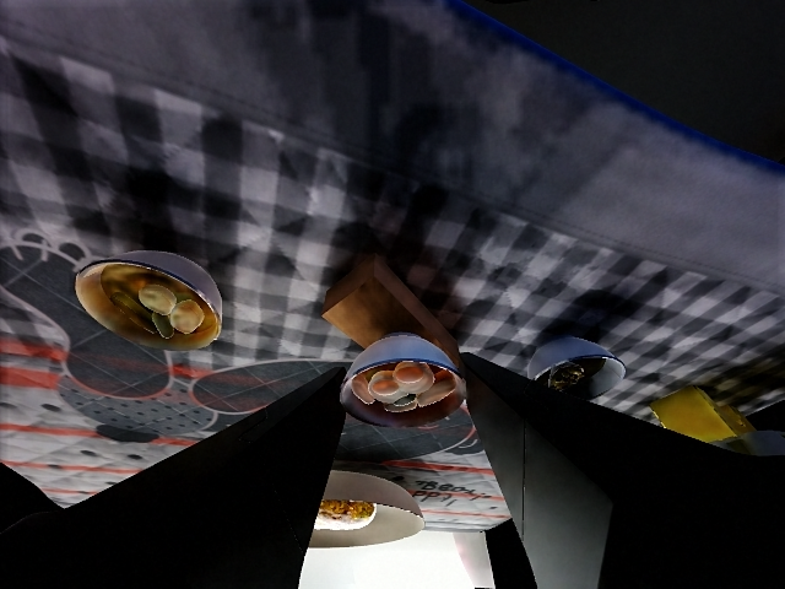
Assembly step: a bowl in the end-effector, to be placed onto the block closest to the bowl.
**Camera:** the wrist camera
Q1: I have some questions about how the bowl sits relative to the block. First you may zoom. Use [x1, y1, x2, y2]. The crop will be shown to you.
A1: [280, 200, 510, 430]
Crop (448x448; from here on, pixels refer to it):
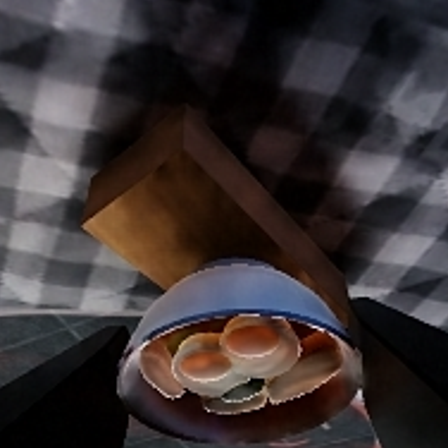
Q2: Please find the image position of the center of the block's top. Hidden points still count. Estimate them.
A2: [232, 280]
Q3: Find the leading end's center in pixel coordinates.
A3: [233, 294]
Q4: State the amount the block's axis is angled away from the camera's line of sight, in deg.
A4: 51°
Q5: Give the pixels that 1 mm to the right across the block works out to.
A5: 4.8
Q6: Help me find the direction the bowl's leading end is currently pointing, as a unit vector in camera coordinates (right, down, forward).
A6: [-0.03, -0.66, 0.75]
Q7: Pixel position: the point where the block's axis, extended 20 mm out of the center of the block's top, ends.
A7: [236, 365]
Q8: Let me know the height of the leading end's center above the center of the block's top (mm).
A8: 6.0 mm
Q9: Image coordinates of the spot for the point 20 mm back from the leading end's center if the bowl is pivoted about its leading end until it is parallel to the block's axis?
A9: [238, 387]
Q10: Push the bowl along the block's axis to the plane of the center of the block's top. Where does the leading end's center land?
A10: [232, 270]
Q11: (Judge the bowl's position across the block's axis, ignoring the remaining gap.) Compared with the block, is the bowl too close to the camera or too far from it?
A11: Too close
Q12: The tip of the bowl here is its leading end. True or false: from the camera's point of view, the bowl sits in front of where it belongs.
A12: True
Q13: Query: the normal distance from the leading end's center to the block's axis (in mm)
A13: 2.9 mm
